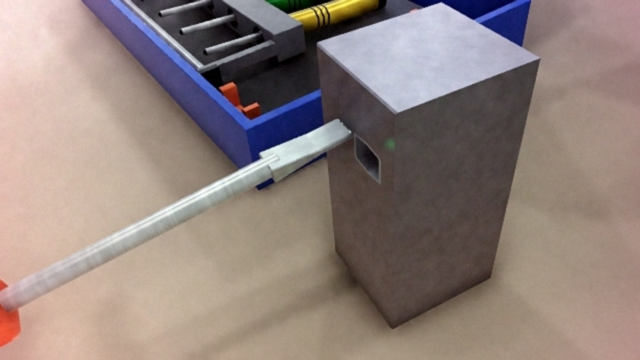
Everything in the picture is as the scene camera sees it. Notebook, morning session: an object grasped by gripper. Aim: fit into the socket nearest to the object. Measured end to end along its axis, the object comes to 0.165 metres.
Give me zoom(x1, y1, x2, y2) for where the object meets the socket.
zoom(260, 40, 420, 200)
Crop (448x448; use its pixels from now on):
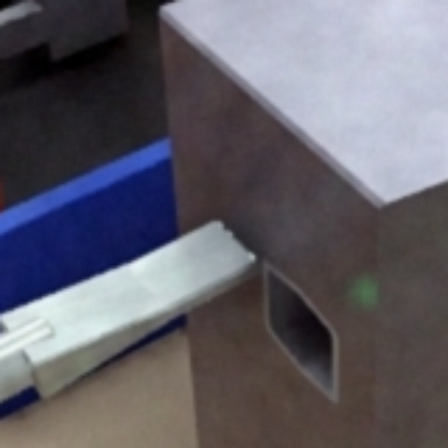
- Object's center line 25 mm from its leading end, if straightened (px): [20, 328]
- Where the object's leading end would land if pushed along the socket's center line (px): [245, 243]
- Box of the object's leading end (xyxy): [216, 216, 263, 274]
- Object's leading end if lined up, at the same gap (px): [294, 333]
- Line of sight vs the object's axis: 72°
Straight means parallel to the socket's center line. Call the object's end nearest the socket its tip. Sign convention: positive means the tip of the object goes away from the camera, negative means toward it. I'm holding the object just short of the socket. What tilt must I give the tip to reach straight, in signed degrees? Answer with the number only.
4
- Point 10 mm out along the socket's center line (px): [212, 365]
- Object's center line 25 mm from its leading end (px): [28, 353]
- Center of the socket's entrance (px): [299, 330]
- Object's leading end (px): [239, 245]
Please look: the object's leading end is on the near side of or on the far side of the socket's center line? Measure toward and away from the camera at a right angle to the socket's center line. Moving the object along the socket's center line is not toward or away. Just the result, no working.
Far side
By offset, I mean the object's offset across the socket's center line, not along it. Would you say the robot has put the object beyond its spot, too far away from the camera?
Yes
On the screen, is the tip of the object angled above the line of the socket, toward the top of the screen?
Yes
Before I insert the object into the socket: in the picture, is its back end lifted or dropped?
Dropped
